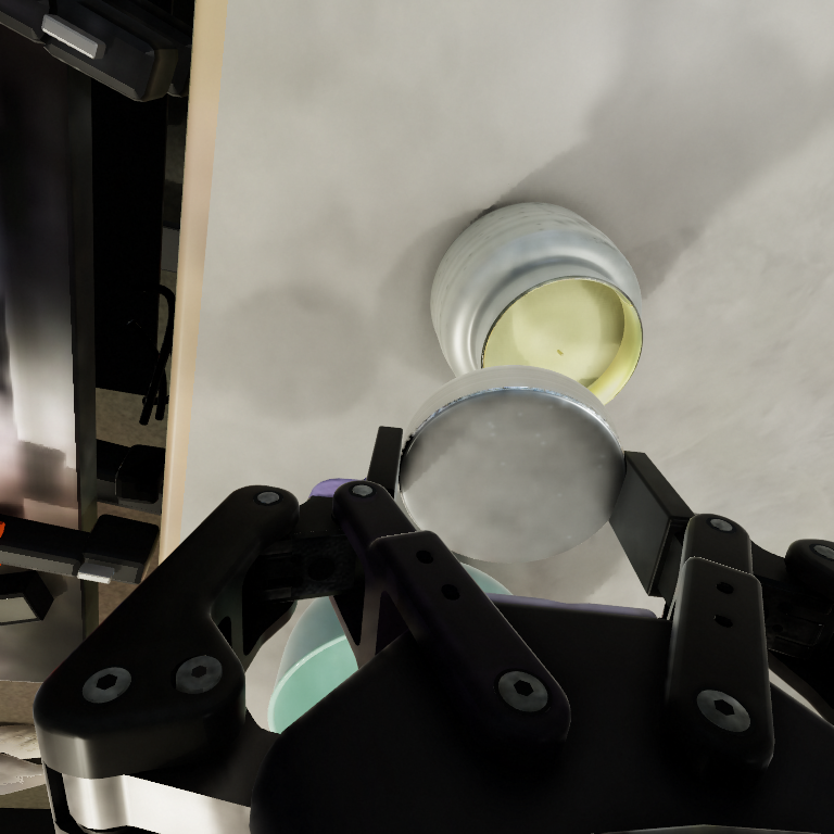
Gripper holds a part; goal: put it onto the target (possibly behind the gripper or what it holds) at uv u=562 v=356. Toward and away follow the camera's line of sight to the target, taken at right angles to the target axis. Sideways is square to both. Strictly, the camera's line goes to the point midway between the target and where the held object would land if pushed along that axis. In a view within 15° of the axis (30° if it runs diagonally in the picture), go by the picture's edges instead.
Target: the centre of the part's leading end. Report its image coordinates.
(507, 458)
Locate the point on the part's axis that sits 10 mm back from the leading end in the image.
(510, 479)
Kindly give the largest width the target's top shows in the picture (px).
172 px
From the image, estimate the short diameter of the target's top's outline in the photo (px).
138 px
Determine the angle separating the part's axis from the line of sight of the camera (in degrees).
37 deg
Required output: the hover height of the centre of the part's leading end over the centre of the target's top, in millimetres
43.1 mm
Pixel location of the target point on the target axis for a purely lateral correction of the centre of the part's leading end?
(608, 422)
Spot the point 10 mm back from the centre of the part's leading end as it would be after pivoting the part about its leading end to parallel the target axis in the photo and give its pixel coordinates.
(516, 479)
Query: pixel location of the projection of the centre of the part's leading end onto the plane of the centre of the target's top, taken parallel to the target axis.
(479, 387)
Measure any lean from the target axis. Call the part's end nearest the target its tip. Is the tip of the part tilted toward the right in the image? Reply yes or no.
yes
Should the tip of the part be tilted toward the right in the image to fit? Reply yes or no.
no
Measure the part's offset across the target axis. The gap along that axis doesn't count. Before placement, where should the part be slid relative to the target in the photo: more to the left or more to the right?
It should be slid more to the right.
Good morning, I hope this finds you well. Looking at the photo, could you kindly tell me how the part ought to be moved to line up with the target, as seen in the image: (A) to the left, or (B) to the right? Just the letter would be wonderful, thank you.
B
